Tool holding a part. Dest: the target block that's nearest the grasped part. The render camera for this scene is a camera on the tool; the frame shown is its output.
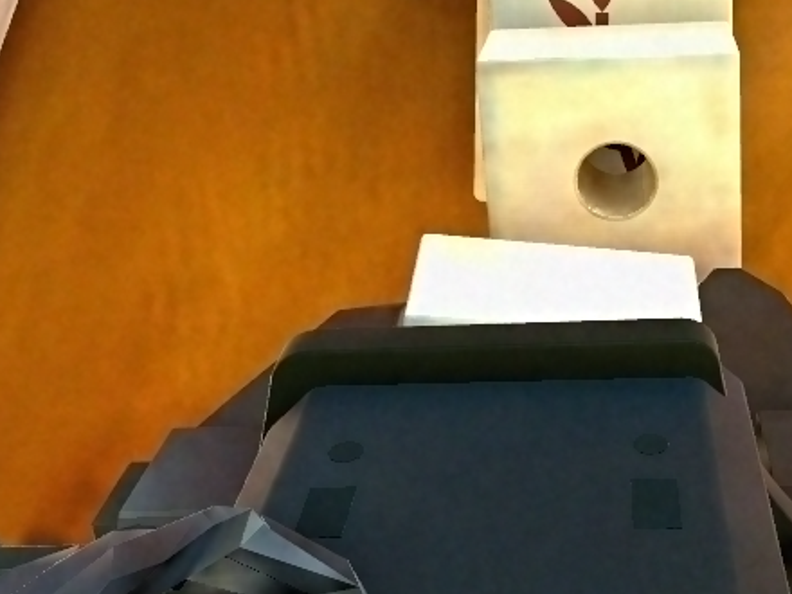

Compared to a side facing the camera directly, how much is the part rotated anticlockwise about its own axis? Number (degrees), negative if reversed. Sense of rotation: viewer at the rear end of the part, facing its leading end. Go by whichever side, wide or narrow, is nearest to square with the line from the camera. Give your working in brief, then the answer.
Across its leading end, its midline runs from (417, 336) to (676, 357)
Square to the camera, that would run from (417, 342) to (677, 352)
So it's rolled about 3° clockwise
=> -3
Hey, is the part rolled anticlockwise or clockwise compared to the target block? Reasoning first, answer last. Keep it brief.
Across its leading end, its midline runs from (417, 336) to (676, 357)
Matched to the target block, that would run from (418, 353) to (677, 341)
So it's rolled about 9° clockwise
=> clockwise
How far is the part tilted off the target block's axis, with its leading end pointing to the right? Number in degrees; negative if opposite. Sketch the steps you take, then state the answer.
Leading end at (547, 347)
10 mm back along its center line: (545, 403)
If it were straight, that would be at (542, 389)
The difference has a component of 3.7 px to the right
At about 9.06 px/mm, that's 3.7 / 9.06 = 0.4 mm
Its rear end leans asin(0.4 / 10) = 2° that way, so its leading end points to the left
=> -2
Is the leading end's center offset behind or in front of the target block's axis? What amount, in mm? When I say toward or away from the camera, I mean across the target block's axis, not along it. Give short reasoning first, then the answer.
Leading end at (547, 347), target block at (612, 174)
Gap along the axis ≈ 6.9 mm
Pushed straight on, it lands at (551, 321)
Its miss has a component of 151.0 px away from the viewer
Scale that way ≈ 7.65 px/mm
Offset = 151.0 / 7.65 = 19.7 mm
=> behind, 19.7 mm
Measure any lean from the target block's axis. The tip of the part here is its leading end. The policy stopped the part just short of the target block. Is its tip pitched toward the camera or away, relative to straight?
Its tip is pitched toward the camera.
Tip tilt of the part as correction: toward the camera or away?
As correction, the tip should be tilted 10° away from the camera.
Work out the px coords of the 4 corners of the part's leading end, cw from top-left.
(421, 231), (694, 254), (660, 450), (413, 432)
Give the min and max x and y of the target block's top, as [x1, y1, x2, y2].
[473, 49, 742, 291]
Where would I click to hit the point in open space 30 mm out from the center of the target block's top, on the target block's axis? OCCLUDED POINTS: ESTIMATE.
(609, 281)
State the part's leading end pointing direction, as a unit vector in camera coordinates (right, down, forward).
[-0.02, -0.50, 0.86]
